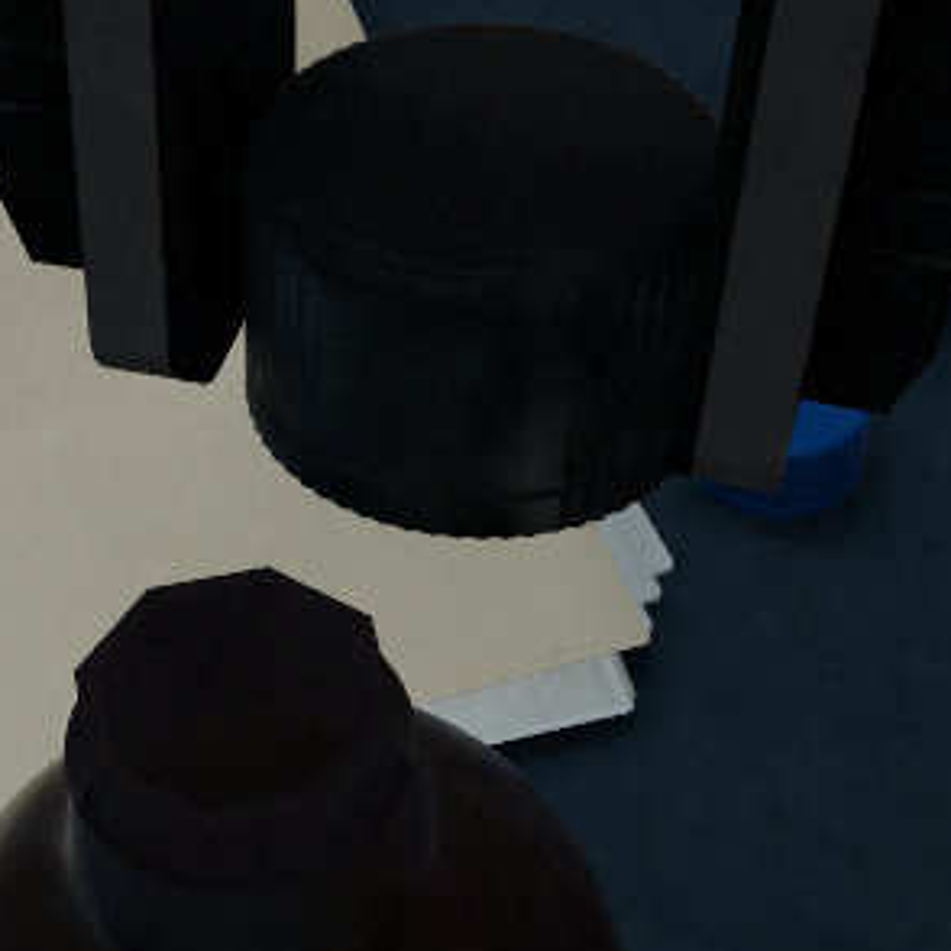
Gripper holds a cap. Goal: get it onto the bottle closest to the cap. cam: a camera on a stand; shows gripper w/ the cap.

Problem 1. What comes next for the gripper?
Tilt the cap's top 3 degrees left and 9 degrees toward the camera, pivoting on its lower end. Move the cap 18 mm left and 2 mm toward the camera. Then guide it straight on.

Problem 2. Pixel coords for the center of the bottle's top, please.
(235, 691)

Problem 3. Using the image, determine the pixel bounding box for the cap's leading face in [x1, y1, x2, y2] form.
[245, 258, 704, 542]

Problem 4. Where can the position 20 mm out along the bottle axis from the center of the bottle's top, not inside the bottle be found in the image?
(213, 513)

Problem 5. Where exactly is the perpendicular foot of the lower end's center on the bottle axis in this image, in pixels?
(203, 432)

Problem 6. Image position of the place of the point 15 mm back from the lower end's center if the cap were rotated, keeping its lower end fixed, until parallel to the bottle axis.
(475, 217)

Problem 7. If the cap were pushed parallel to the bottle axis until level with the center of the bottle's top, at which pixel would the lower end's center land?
(473, 654)

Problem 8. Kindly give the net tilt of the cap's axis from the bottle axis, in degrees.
9 degrees
